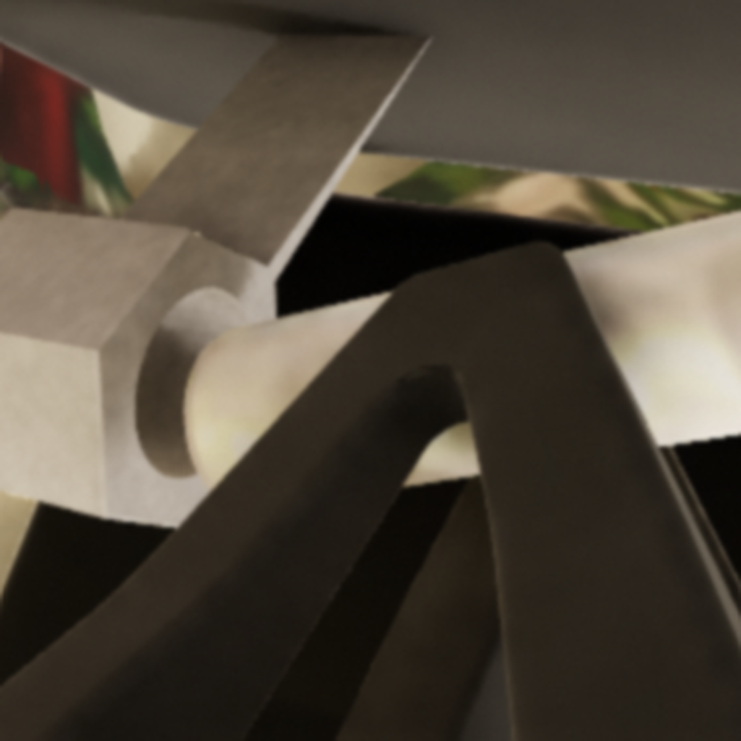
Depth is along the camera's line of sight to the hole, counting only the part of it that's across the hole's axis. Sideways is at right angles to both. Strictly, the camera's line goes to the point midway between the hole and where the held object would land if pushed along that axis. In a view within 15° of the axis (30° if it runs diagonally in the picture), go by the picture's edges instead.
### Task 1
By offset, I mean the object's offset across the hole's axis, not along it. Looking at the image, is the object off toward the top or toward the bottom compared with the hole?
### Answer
It's off toward the bottom of the image.

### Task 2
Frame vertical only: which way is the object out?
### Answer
Toward the bottom

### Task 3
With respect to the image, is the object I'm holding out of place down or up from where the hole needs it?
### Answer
down

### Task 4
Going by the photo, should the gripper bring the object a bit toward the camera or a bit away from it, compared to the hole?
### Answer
A bit away from the camera, 4.4 mm.

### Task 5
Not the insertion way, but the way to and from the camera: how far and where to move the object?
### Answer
4.4 mm farther from the camera

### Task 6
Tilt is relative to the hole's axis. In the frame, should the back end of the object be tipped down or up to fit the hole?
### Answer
down
